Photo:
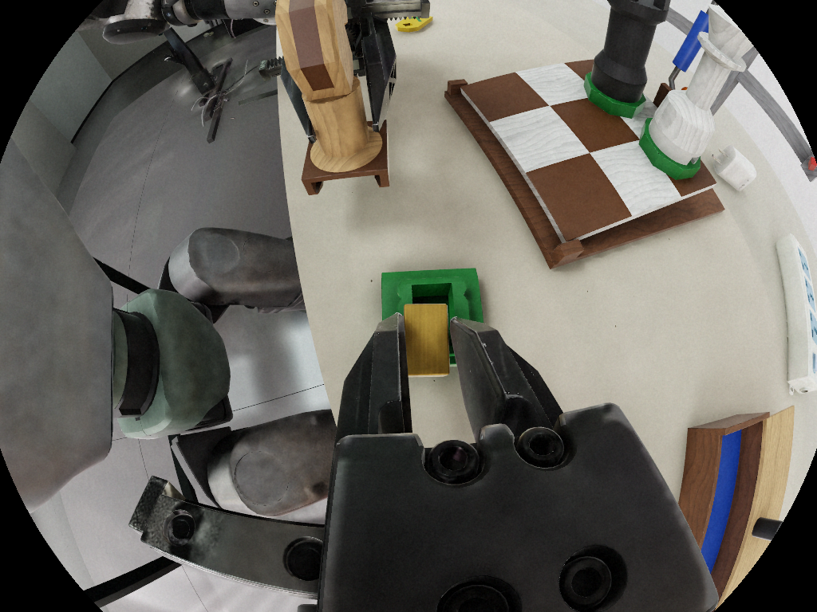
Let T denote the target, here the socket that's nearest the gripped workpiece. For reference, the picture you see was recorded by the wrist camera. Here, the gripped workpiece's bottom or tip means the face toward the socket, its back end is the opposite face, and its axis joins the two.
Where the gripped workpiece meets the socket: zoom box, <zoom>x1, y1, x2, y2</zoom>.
<zoom>330, 270, 580, 520</zoom>
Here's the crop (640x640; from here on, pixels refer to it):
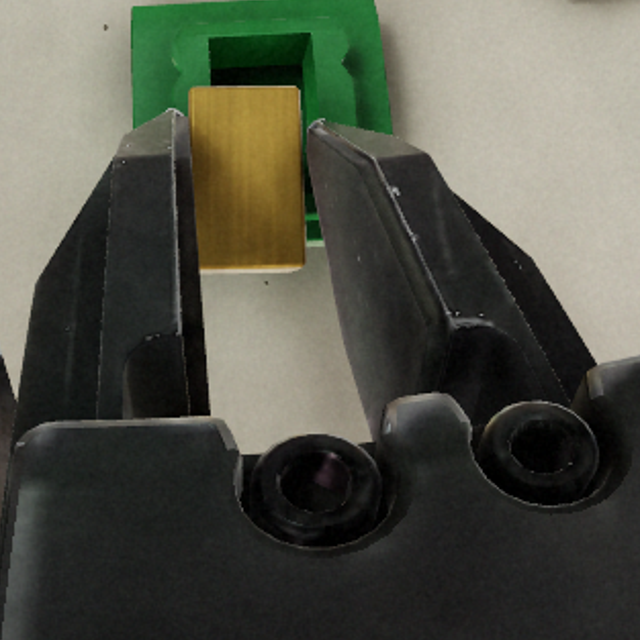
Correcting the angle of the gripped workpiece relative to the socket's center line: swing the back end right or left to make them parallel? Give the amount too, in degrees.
left, 2 degrees
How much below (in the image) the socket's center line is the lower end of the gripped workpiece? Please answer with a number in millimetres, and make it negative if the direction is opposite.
12.9
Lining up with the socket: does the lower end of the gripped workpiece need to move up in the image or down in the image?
up
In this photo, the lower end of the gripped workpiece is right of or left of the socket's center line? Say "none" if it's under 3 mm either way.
left
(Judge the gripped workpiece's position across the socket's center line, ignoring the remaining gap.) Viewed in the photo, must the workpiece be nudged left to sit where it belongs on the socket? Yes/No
No
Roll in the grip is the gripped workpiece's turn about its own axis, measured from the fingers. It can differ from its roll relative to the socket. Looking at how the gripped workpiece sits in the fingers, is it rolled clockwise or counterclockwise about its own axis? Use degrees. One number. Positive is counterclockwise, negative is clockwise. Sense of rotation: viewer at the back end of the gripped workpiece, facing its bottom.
-3
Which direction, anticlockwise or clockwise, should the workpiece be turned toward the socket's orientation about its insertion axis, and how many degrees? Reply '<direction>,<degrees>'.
anticlockwise,2
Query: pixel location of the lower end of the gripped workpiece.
(241, 190)
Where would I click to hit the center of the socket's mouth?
(265, 113)
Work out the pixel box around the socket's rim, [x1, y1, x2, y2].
[207, 31, 327, 200]
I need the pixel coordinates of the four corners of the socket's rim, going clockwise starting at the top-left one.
(207, 37), (311, 31), (327, 194), (216, 200)
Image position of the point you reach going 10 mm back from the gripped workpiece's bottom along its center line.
(245, 180)
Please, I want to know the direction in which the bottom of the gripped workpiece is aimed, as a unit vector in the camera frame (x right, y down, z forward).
[0.00, 0.27, 0.96]
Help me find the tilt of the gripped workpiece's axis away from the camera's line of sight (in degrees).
9 degrees
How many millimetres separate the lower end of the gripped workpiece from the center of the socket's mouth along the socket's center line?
1.9 mm
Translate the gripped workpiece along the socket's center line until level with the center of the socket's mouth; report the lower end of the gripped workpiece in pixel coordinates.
(241, 192)
